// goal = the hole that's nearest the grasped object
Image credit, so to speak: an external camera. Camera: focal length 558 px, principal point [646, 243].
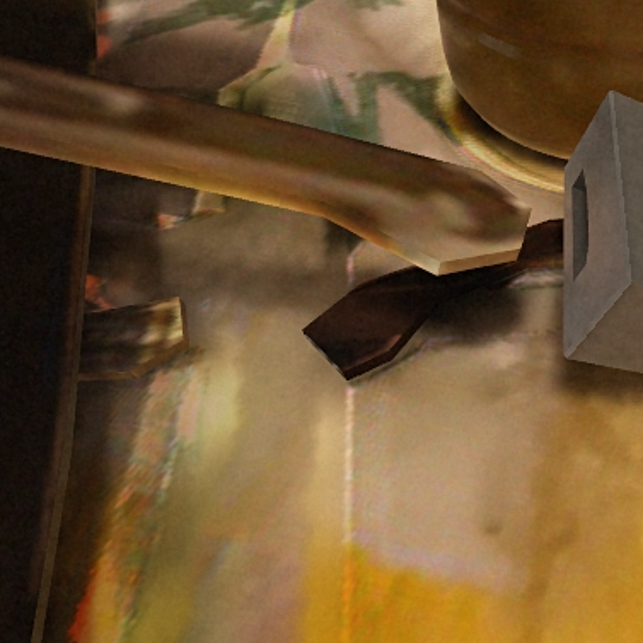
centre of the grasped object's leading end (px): [529, 231]
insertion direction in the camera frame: [0.86, 0.27, 0.43]
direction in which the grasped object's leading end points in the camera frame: [0.91, 0.20, 0.37]
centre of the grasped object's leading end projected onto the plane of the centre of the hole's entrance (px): [579, 246]
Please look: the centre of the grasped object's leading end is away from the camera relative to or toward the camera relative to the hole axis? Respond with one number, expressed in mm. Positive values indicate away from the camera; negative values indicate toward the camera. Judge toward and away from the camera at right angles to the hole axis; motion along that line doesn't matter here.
-3.2
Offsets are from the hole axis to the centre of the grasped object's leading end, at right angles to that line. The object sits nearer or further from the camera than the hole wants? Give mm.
Nearer, 3.2 mm.
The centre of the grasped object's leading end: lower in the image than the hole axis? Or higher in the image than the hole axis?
lower
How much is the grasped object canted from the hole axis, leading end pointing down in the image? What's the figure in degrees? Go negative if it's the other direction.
-4.2
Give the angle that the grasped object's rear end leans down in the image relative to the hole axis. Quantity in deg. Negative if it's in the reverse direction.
+4.2
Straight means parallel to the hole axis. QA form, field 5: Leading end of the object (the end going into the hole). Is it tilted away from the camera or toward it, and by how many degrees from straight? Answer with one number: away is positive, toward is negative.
-3.4°
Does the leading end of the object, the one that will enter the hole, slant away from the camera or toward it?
toward
